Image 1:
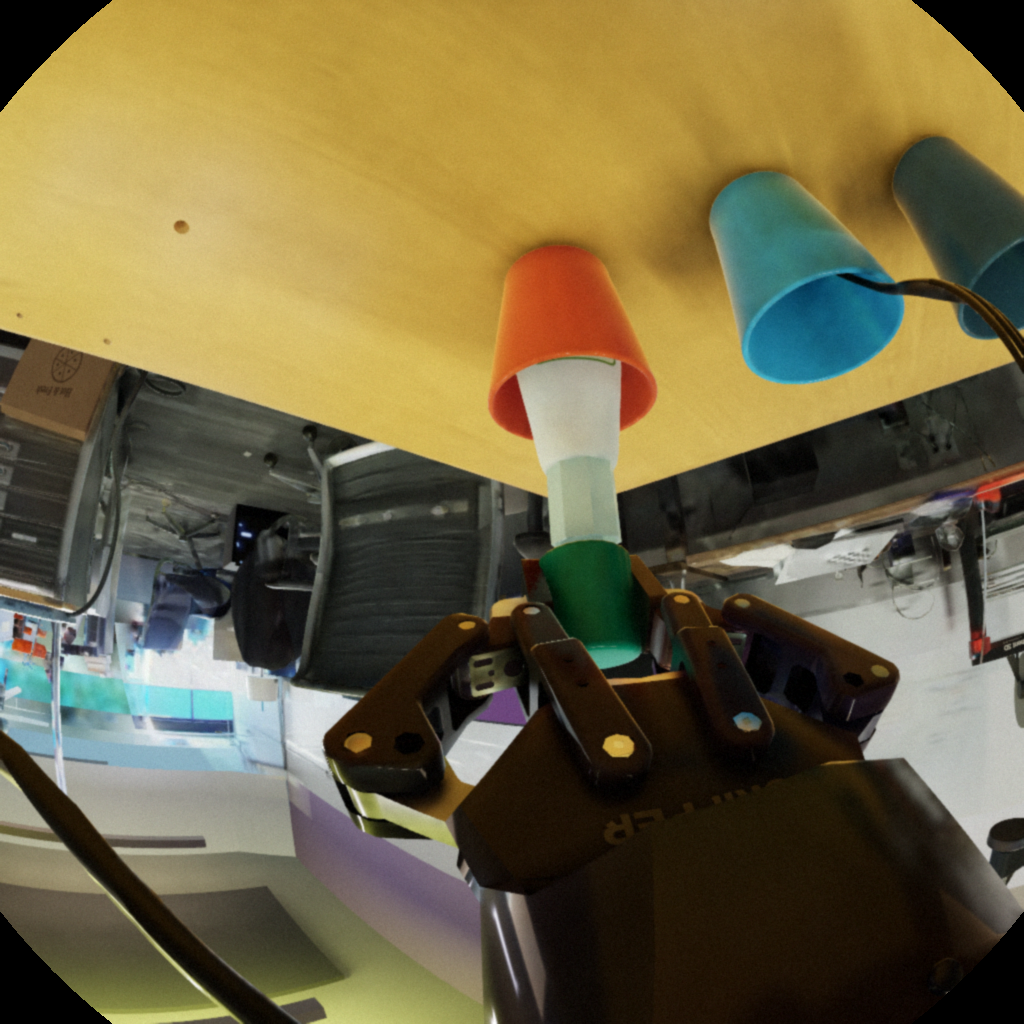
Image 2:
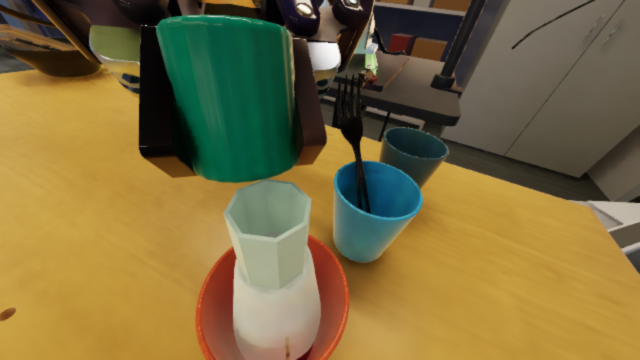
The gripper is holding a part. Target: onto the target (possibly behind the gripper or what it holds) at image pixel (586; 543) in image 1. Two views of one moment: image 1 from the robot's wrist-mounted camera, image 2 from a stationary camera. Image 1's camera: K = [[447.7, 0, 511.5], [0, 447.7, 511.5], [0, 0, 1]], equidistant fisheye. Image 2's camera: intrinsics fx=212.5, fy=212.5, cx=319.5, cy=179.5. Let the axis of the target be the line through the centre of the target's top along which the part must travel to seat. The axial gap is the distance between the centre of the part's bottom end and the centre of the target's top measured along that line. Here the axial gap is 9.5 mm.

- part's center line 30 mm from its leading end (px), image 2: x=234, y=64
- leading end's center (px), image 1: x=583, y=560
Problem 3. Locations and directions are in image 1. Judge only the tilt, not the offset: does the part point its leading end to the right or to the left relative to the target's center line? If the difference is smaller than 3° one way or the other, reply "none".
none
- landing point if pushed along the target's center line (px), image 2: x=253, y=183
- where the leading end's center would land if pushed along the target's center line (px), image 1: x=581, y=535
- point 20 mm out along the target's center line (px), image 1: x=590, y=592
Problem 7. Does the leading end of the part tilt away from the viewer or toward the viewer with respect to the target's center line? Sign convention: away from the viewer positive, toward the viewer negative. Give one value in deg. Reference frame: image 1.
15
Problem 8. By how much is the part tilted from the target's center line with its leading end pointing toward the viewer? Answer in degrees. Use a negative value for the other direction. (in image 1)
-15
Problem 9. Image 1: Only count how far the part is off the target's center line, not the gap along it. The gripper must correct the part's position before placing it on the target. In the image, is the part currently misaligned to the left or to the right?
To the left
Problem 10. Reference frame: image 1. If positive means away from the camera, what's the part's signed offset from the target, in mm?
-13 mm
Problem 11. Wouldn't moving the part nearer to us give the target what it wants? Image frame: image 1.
No
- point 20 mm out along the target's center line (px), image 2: x=266, y=156
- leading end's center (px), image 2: x=250, y=162
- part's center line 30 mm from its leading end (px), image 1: x=591, y=637
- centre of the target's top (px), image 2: x=269, y=205
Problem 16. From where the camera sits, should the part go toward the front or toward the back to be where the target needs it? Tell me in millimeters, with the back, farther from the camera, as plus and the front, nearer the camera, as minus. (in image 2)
-13 mm
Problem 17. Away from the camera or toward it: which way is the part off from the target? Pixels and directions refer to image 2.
away
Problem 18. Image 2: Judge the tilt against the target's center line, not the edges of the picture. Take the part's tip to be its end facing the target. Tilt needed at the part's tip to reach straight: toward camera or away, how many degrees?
Away, 15°
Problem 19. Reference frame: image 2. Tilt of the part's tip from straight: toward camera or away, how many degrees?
Toward, 15°
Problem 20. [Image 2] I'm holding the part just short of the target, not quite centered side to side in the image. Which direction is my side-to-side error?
Leftward.
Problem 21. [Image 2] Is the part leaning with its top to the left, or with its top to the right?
Top to the left
